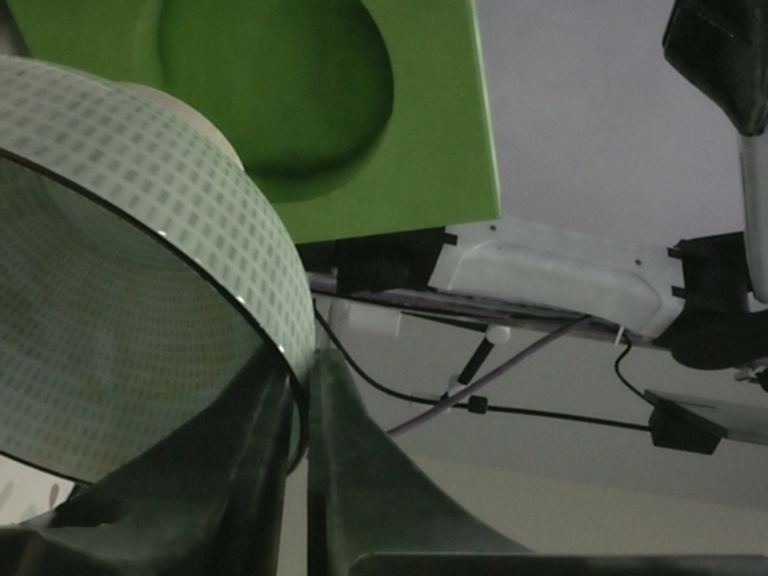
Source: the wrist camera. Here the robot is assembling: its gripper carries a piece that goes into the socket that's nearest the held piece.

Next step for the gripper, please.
Swing the piece's back end 7° right and 13° toward the top of the picture, pivoting on its leading end. Move the piece 11.0 mm right and 1.6 mm toward the bottom of the picture. Then guide it straight in.

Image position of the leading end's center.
(155, 166)

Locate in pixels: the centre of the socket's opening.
(262, 86)

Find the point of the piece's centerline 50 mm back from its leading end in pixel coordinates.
(48, 324)

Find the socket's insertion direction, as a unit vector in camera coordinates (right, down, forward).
[0.12, -0.58, 0.81]

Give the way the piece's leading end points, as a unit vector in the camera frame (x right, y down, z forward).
[0.23, -0.73, 0.64]

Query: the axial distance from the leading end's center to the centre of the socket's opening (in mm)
60.2 mm

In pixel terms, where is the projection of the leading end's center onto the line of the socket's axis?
(200, 175)

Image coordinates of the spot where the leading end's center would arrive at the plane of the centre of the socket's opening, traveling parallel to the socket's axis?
(227, 80)
